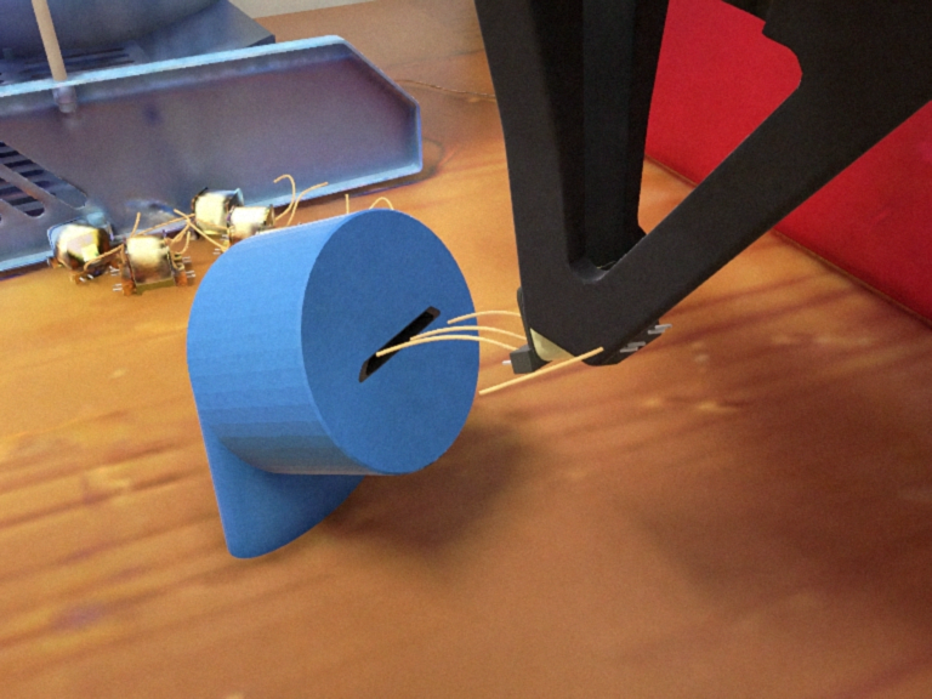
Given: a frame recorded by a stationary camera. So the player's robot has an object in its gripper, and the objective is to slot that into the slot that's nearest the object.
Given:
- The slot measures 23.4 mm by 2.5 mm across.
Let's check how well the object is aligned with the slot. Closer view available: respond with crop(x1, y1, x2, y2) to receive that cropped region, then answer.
crop(260, 200, 550, 490)
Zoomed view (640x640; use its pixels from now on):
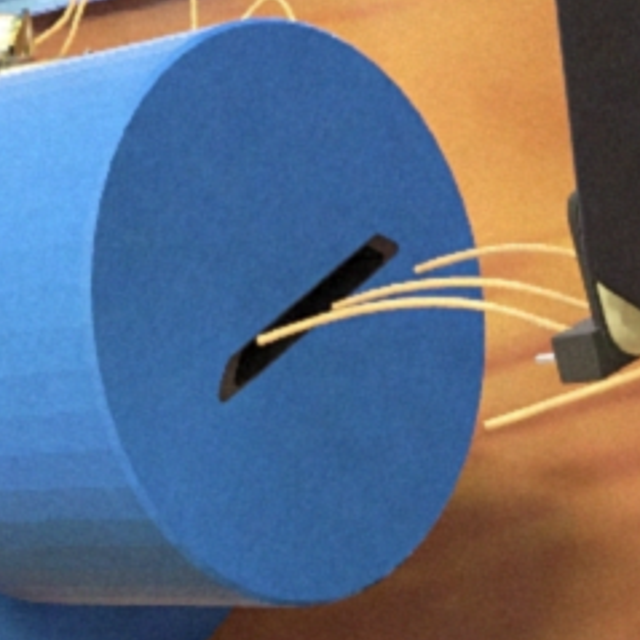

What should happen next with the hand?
Turn the object 13° anticlockwise, as seen from its rear end. Then guide it straight in.

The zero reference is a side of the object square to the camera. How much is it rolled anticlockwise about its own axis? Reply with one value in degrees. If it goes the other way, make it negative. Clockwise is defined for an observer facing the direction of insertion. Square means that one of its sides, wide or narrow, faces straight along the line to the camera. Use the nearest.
11
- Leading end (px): (341, 302)
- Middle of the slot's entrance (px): (310, 309)
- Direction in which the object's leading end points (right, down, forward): [-0.78, 0.10, 0.62]
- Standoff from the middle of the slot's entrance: 3.6 mm
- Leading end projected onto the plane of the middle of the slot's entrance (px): (310, 305)
